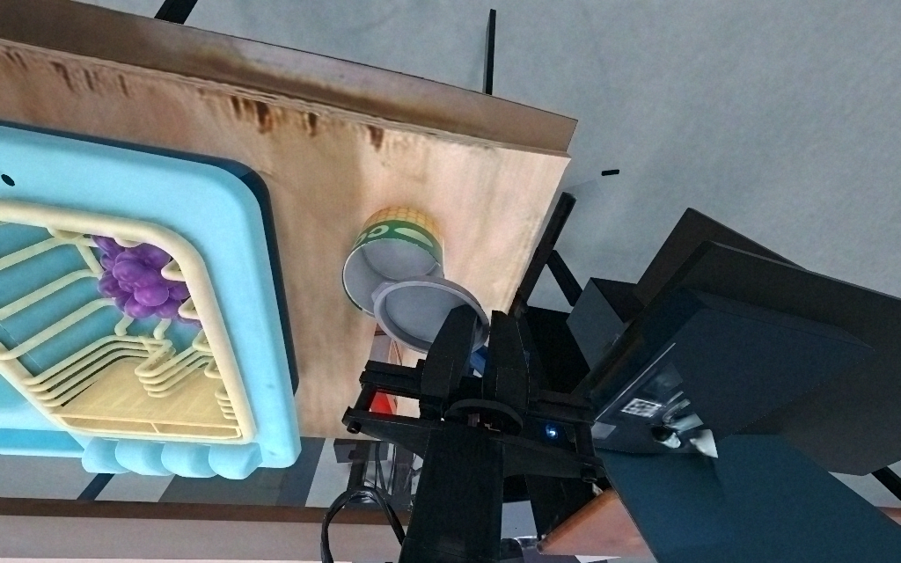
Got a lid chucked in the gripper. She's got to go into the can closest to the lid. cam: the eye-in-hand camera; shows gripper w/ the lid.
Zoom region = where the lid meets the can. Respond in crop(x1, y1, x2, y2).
crop(280, 130, 580, 430)
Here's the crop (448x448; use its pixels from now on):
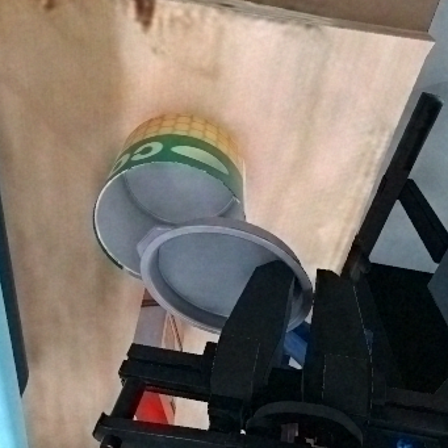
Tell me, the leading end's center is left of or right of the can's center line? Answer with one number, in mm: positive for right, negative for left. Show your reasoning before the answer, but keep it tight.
Leading end at (230, 271), can at (171, 227)
Gap along the axis ≈ 29.1 mm
Pushed straight in, it lands at (231, 227)
Its miss has a component of 59.2 px right
Scale that way ≈ 2.33 px/mm
Offset = 59.2 / 2.33 = 25.4 mm
Final answer: 25.4
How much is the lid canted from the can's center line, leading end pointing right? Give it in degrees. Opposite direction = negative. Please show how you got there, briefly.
Leading end at (230, 271)
10 mm back along its center line: (224, 292)
If it were straight, that would be at (230, 289)
The difference has a component of 5.2 px left
At about 2.75 px/mm, that's 5.2 / 2.75 = 1.9 mm
Its tail end leans asin(1.9 / 10) = 11° that way, so its leading end points right
Final answer: 11
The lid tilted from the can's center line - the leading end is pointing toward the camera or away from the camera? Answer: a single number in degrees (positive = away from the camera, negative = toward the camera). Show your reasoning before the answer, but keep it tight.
If it were straight, the lid would be seen about 41° from end-on
It's seen about 53° from end-on
Its tail end leans 53 - 41 = 12° away from the camera, so its leading end points toward the camera
Final answer: -12
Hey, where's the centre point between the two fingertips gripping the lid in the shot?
(305, 286)
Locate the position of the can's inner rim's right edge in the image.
(243, 235)
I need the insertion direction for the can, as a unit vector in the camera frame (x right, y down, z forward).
[-0.03, -0.58, 0.82]
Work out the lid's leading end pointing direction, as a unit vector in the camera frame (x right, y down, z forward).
[0.19, -0.70, 0.69]
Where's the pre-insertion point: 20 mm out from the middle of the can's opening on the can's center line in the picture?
(165, 257)
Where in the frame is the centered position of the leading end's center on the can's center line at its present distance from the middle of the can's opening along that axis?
(162, 272)
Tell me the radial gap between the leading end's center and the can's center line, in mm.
25.7 mm
